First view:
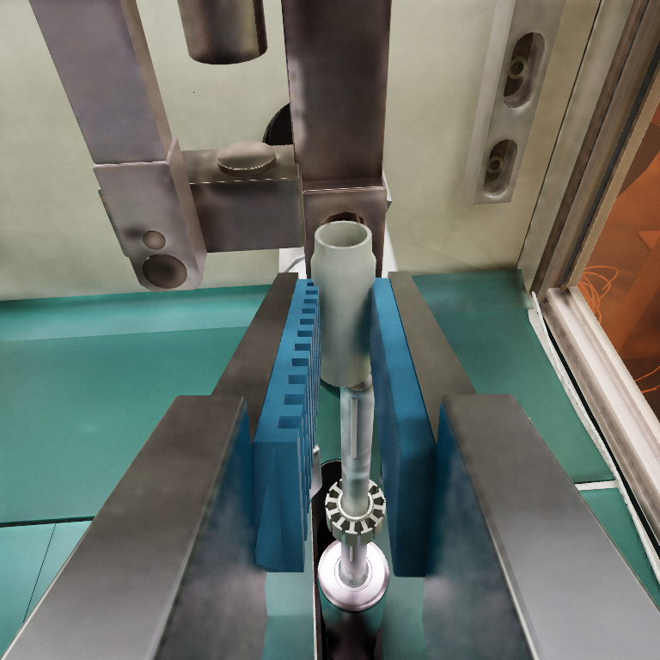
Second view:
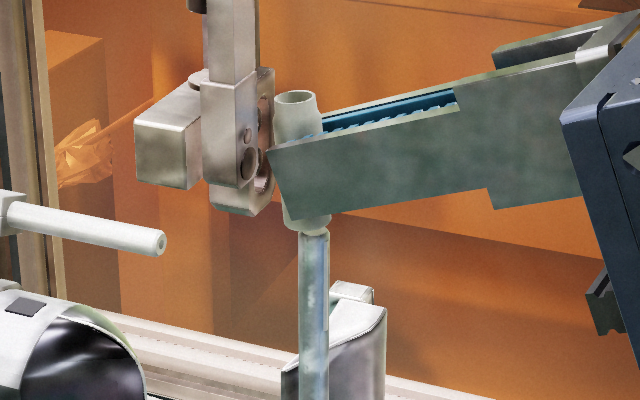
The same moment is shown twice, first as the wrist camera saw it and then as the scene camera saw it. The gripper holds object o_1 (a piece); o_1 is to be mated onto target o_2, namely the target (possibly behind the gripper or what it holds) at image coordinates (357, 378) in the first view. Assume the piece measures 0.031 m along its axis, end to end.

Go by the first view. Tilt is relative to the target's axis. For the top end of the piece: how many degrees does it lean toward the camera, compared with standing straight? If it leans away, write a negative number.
-6°

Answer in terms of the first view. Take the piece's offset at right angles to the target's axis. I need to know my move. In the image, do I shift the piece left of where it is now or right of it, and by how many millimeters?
Right of it, 2.9 mm
